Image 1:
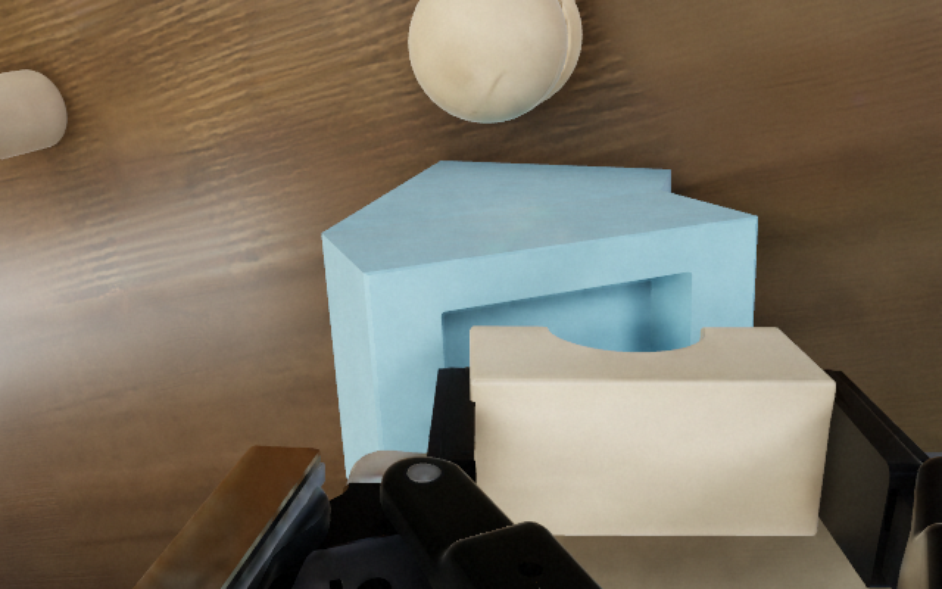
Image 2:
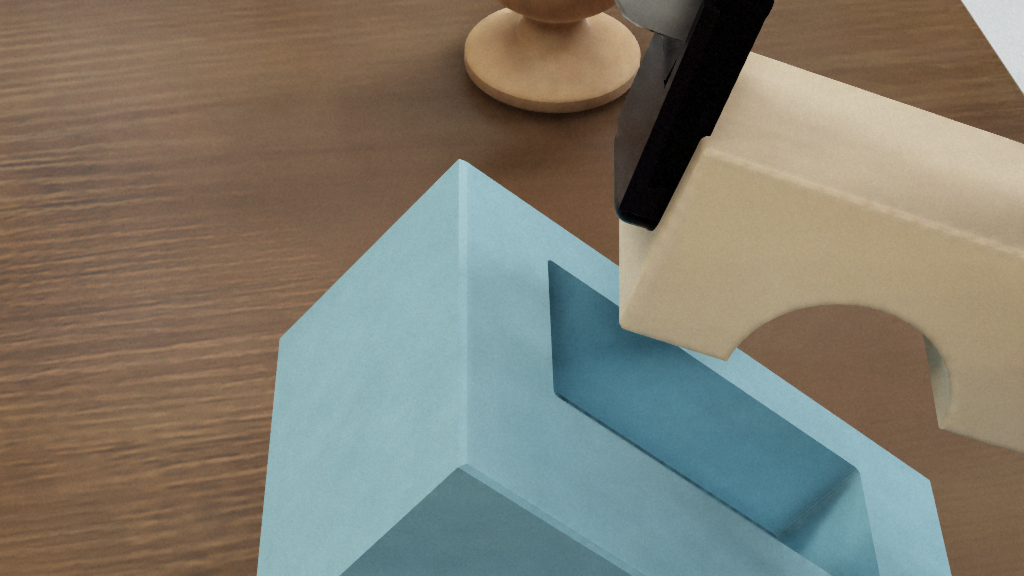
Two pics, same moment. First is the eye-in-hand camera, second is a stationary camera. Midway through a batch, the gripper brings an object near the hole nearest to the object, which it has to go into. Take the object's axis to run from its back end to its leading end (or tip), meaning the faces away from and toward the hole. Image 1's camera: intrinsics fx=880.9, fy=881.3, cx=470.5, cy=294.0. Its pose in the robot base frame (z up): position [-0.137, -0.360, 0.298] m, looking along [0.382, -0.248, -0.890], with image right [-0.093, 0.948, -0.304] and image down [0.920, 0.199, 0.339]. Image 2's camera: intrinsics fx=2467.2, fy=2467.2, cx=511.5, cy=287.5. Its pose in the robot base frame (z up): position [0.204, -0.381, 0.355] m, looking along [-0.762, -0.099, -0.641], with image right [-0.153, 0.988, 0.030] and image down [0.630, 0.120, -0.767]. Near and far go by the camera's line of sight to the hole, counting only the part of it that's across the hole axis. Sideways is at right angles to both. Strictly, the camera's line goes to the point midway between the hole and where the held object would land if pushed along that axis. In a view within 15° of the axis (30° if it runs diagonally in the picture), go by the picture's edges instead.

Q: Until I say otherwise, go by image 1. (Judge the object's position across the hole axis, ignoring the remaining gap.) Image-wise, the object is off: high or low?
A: Low
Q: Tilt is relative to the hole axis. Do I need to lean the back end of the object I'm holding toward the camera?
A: No.
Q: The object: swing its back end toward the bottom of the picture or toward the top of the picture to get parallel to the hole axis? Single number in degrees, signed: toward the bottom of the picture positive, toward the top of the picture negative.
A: -12.8
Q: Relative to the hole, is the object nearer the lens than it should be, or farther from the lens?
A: Nearer
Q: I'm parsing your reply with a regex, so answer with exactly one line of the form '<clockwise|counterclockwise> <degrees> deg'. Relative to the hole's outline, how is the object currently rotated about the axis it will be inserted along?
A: clockwise 3.4 deg
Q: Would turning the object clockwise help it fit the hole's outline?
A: No.
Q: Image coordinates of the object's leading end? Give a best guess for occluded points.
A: (620, 394)
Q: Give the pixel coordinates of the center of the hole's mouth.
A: (574, 354)
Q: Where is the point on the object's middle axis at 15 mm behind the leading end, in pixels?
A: (634, 425)
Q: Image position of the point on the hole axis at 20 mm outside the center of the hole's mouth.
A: (618, 385)
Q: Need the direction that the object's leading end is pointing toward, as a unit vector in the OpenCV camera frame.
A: [0.00, -0.28, 0.96]
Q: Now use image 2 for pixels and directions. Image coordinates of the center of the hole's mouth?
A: (717, 434)
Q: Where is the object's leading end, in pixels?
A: (826, 331)
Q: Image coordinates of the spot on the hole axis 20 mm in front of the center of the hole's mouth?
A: (817, 348)
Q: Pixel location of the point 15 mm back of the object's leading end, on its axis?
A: (873, 246)
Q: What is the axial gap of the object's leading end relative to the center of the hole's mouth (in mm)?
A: 23.1
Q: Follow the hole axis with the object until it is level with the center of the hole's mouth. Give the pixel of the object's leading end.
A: (710, 432)
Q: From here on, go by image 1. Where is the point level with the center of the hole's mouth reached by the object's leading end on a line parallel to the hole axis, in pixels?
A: (568, 357)
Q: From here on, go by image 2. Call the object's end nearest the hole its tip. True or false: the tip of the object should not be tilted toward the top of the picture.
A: False
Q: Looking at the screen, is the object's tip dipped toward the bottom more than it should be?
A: Yes
